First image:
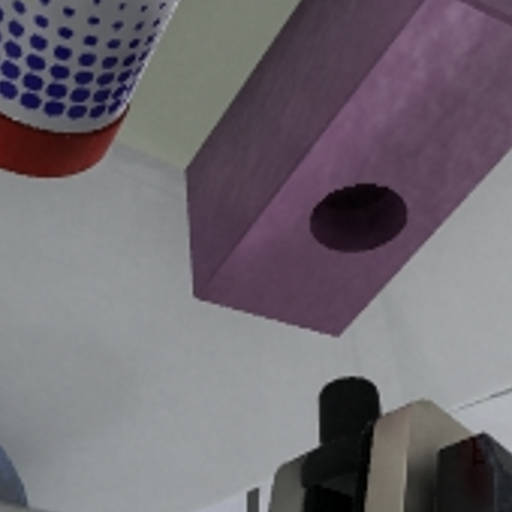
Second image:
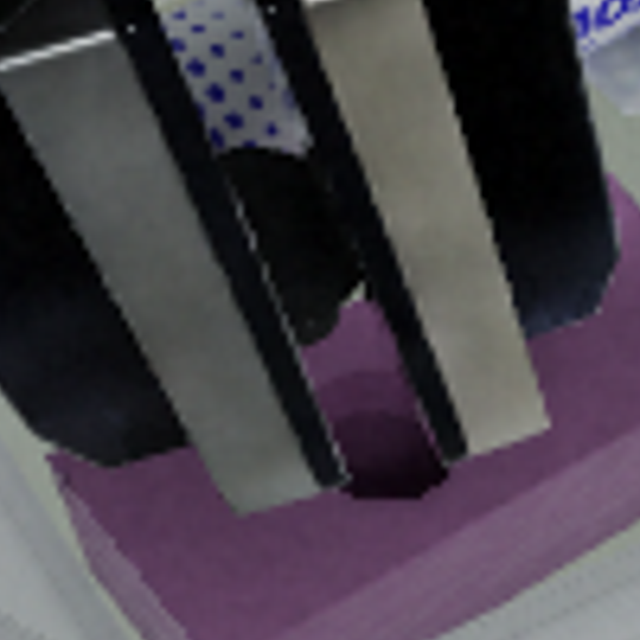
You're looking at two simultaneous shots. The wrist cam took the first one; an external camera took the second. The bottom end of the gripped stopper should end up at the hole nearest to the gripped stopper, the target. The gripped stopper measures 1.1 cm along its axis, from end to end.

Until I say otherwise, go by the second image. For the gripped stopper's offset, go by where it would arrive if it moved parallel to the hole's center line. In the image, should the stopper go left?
No
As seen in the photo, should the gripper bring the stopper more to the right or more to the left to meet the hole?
It should bring it more to the right.
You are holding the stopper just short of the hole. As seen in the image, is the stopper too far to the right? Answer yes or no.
No
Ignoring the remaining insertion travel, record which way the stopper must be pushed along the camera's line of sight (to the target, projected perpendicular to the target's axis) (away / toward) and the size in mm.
Away, 1 mm
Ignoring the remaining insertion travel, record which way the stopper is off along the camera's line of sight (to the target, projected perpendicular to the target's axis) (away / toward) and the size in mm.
Toward, 1 mm
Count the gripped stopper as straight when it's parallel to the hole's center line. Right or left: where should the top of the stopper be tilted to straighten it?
right
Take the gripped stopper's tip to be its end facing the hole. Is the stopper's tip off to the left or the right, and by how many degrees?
The right, 5.2°
